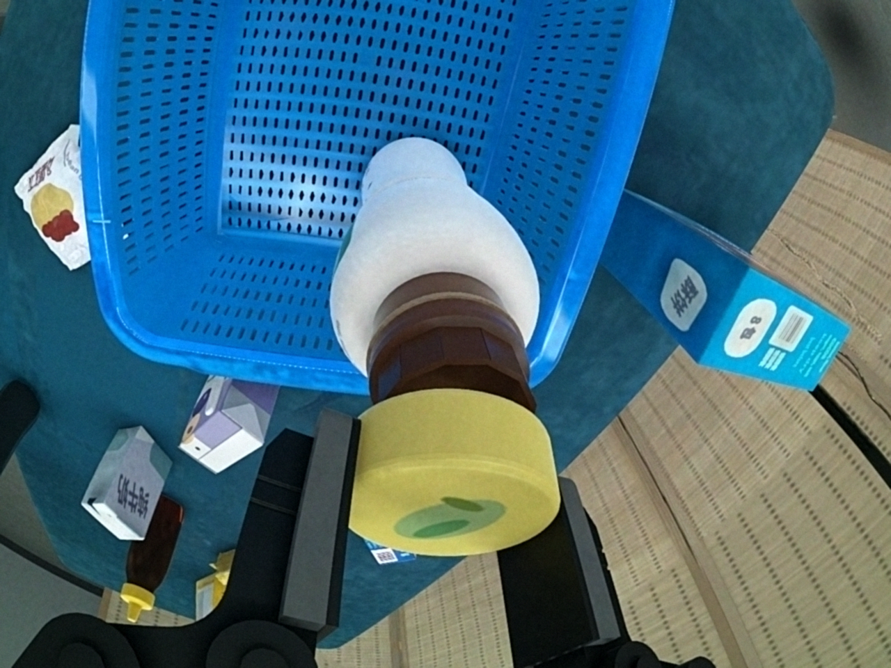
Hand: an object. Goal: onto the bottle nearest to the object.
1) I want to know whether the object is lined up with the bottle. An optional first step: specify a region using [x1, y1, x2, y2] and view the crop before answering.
[280, 250, 620, 590]
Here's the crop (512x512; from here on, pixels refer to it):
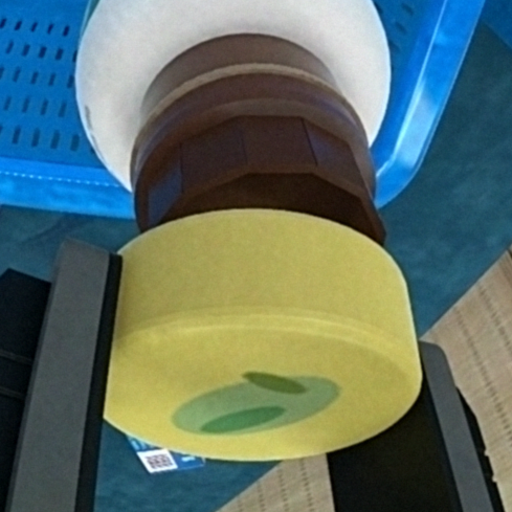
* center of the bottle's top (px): (267, 260)
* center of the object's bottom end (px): (252, 305)
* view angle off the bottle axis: 46°
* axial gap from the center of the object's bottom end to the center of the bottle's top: 8.3 mm
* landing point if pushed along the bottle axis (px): (245, 261)
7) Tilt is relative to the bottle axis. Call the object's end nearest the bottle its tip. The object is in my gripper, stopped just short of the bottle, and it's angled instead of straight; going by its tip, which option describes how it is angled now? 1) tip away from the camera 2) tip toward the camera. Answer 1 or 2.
2
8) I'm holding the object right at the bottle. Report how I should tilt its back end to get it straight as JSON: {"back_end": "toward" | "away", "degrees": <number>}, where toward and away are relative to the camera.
{"back_end": "toward", "degrees": 6}
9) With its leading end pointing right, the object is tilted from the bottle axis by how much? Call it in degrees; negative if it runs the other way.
7
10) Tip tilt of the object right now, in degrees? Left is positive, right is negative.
-7°
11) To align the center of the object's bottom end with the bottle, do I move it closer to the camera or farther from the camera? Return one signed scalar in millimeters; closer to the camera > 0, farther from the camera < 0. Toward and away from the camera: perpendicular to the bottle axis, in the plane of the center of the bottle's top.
-0.5
